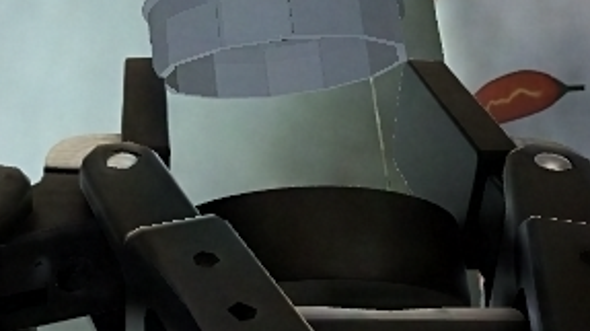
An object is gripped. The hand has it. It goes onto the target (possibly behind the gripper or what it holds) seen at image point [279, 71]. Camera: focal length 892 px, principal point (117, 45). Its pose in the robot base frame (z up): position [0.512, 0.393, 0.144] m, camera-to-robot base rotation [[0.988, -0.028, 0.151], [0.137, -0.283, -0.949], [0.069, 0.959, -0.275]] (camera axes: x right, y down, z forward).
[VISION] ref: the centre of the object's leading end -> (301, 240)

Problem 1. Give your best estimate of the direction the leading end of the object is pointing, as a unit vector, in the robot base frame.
[0.11, -0.24, -0.96]
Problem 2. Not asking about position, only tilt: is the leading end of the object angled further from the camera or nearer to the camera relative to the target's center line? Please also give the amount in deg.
15 degrees further
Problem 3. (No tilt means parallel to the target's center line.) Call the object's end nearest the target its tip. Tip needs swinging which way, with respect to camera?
Toward the camera.
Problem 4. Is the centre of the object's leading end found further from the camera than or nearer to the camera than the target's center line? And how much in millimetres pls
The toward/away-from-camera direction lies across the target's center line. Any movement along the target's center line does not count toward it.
0.1 mm nearer
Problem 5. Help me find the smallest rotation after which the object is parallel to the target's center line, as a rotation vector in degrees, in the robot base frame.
[14, 6, 0]
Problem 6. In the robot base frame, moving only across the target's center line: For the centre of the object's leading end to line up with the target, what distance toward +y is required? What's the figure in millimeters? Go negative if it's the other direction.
-0.1
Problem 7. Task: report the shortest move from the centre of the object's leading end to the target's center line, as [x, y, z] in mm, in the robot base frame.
[-0.2, -0.1, 0.0]
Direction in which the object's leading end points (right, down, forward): [0.01, -0.86, 0.51]
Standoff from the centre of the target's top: 29.6 mm
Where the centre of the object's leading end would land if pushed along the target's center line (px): (280, 71)
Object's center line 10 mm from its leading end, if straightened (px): (309, 302)
